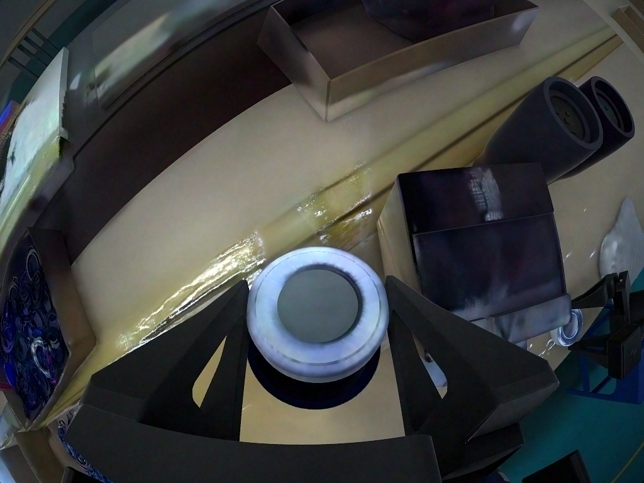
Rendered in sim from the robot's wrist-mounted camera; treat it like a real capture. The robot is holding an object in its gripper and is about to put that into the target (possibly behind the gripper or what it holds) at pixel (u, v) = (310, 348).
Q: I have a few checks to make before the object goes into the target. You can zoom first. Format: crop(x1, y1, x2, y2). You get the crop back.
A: crop(170, 150, 470, 450)
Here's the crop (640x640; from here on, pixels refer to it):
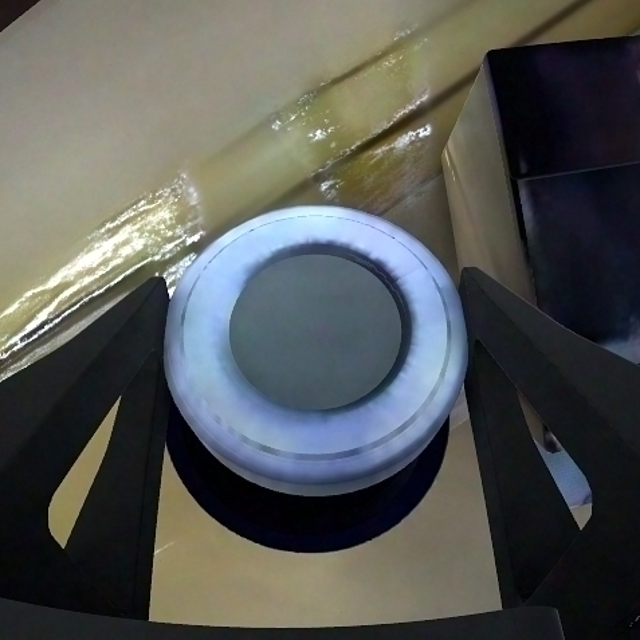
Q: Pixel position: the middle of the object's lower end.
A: [315, 355]
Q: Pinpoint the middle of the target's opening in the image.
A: [300, 423]
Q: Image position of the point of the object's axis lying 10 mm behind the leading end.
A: [315, 336]
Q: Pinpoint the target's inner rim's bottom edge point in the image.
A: [301, 535]
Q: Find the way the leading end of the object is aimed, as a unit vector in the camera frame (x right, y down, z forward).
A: [0.00, 0.62, 0.79]
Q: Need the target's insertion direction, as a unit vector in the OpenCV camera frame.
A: [0.09, 0.15, 0.98]
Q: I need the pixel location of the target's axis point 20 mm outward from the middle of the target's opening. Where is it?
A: [287, 444]
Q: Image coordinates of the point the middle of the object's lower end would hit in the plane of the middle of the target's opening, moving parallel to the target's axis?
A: [325, 345]
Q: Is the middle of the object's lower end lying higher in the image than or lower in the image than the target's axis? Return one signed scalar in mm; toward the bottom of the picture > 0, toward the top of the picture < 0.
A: -20
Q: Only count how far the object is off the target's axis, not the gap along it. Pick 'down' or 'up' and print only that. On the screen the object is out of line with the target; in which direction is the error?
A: up
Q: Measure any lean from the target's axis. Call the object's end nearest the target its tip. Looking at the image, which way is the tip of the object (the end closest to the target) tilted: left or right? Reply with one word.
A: left
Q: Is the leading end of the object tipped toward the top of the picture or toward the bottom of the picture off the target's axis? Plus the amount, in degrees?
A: 29 degrees down
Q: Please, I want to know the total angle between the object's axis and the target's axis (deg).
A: 30
